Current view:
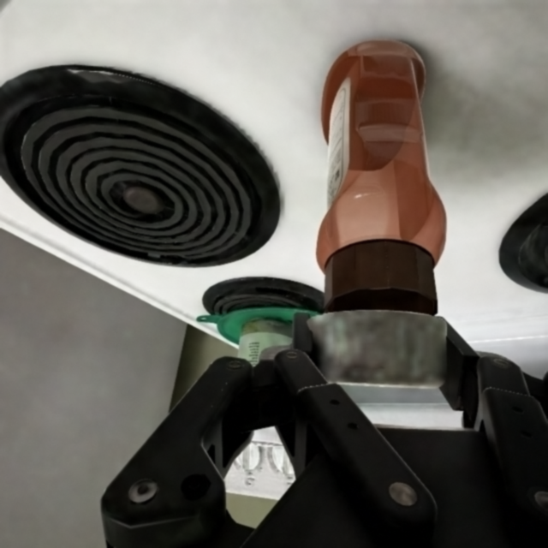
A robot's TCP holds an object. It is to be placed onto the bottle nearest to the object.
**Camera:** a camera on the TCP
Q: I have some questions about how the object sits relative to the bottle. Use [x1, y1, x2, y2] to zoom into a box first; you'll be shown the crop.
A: [230, 170, 500, 440]
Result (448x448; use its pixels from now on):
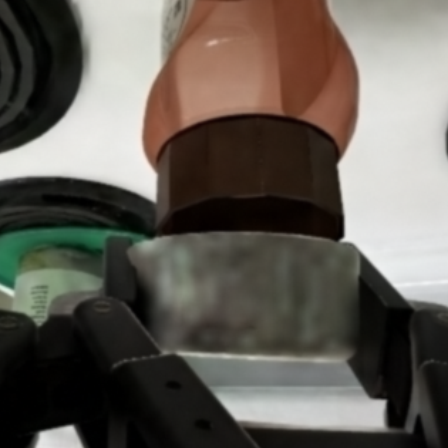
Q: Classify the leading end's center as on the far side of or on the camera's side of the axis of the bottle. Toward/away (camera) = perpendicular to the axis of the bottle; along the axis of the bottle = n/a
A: camera's side
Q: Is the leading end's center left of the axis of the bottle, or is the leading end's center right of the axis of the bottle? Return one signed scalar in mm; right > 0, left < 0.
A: -2.8
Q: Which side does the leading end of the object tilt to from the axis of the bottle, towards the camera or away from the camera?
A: towards
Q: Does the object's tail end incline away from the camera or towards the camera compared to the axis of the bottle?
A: away
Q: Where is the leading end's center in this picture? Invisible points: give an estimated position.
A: (237, 254)
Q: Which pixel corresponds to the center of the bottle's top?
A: (248, 233)
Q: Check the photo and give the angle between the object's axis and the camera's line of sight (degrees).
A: 80 deg
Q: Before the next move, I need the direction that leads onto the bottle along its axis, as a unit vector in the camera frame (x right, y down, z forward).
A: [0.10, -0.87, 0.47]
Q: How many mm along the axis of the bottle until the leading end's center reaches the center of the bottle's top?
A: 8.9 mm
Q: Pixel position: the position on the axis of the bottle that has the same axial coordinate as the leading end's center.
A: (249, 265)
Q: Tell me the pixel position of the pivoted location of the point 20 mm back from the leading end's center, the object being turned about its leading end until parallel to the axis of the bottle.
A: (240, 336)
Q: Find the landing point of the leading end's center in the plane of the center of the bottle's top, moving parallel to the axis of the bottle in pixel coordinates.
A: (236, 221)
